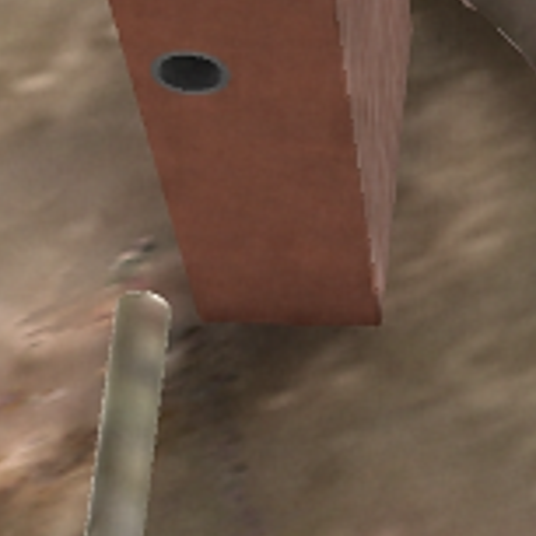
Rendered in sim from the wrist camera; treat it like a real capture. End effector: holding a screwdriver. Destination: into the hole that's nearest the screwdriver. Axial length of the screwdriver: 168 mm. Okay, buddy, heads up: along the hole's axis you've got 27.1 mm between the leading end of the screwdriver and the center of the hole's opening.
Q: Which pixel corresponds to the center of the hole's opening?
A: (190, 73)
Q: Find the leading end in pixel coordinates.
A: (144, 301)
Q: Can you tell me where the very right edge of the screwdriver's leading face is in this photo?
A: (172, 305)
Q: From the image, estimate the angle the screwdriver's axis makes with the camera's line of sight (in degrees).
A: 61
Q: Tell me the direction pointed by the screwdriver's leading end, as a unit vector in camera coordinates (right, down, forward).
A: [0.14, -0.94, 0.32]
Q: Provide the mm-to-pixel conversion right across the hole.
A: 9.6
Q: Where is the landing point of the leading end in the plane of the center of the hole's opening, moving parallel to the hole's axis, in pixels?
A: (176, 70)
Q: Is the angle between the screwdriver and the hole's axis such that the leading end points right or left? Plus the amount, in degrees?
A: 1° right
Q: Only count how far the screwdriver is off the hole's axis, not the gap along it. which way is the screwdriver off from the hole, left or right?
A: left
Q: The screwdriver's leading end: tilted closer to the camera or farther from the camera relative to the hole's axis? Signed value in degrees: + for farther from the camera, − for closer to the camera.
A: 1
